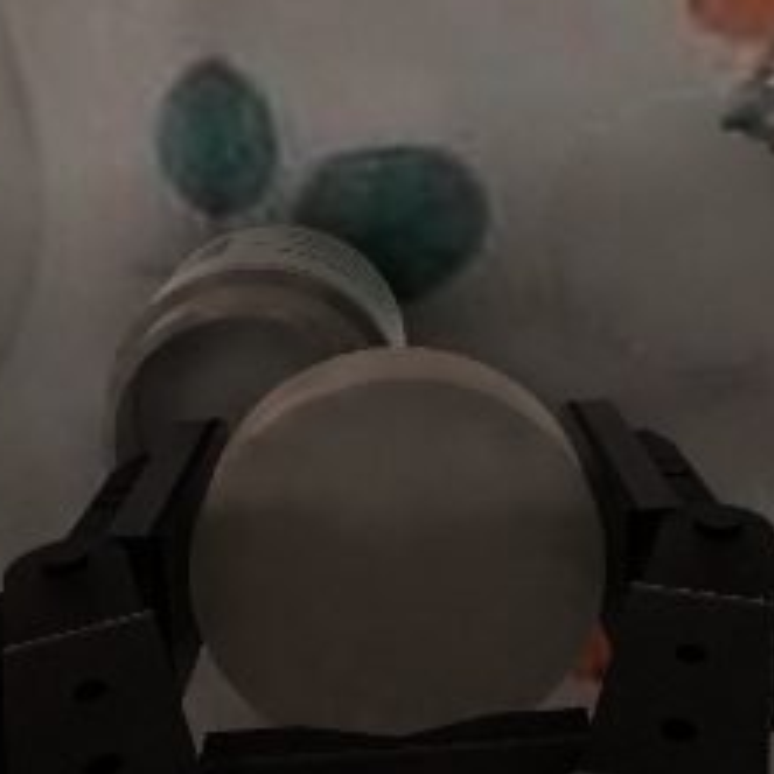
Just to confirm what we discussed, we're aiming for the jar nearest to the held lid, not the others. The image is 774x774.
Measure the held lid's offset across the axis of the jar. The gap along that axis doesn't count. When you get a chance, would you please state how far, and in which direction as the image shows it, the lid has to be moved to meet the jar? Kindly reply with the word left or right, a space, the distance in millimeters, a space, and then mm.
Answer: left 23 mm
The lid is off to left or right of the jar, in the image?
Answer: Right
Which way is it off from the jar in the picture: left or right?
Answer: Right
